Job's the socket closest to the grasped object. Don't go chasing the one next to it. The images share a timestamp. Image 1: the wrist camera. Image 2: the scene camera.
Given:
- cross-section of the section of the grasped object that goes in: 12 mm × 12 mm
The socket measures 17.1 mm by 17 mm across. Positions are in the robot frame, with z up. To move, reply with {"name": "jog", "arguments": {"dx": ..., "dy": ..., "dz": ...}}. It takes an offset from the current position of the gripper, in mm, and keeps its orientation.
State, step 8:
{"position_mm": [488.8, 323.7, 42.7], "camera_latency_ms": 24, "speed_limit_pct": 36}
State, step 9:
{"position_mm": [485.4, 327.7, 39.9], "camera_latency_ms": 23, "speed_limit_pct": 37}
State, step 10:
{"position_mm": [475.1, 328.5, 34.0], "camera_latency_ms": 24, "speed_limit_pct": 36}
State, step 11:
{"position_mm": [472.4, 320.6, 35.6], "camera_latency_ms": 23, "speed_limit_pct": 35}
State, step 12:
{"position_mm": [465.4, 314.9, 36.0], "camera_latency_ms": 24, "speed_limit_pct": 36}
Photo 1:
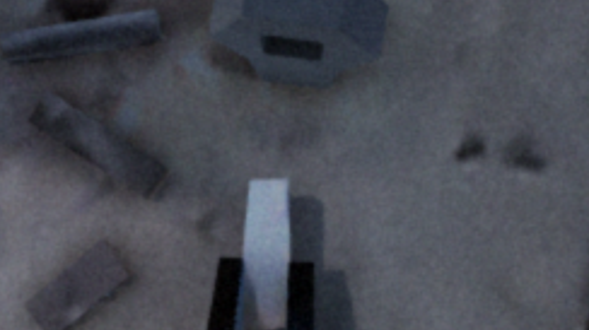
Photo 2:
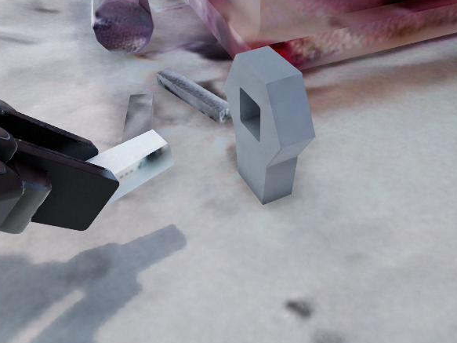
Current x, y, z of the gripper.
[465.4, 314.9, 36.0]
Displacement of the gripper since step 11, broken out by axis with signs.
[-7.0, -5.7, 0.4]
